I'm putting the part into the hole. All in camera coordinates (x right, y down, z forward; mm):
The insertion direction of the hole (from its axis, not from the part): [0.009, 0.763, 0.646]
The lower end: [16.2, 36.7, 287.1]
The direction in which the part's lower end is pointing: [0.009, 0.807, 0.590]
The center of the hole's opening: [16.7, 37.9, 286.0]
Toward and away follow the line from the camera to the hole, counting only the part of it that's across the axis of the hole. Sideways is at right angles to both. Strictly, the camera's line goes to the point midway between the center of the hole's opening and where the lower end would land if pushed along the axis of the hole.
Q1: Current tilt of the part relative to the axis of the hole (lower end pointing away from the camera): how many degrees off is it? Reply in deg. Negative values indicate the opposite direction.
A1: -4
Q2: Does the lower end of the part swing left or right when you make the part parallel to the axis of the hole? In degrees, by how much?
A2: 0°
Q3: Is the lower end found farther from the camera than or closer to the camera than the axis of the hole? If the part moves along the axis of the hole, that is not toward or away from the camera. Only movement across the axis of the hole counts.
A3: Farther
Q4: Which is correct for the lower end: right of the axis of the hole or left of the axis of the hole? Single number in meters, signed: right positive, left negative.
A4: -0.0006
